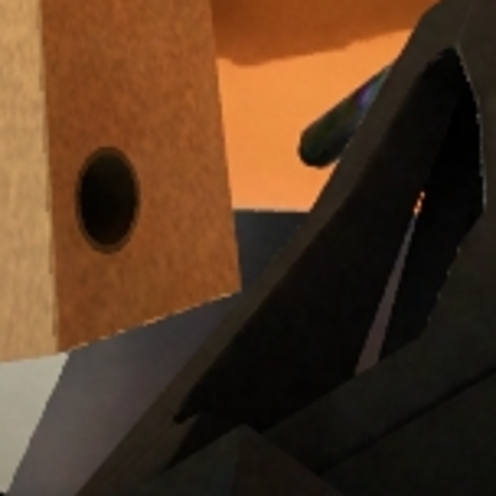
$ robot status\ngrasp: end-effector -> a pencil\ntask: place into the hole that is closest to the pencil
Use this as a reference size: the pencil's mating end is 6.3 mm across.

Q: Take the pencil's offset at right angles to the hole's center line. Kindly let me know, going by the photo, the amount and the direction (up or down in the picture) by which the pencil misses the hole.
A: Up, 0.7 mm

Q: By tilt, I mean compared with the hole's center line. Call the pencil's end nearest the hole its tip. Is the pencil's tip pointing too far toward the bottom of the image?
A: Yes

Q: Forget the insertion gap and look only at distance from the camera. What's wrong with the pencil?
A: Too far from the camera.

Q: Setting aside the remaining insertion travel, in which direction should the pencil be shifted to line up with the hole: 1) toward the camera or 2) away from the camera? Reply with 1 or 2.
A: 1

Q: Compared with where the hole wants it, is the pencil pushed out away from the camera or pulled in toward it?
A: Pushed out
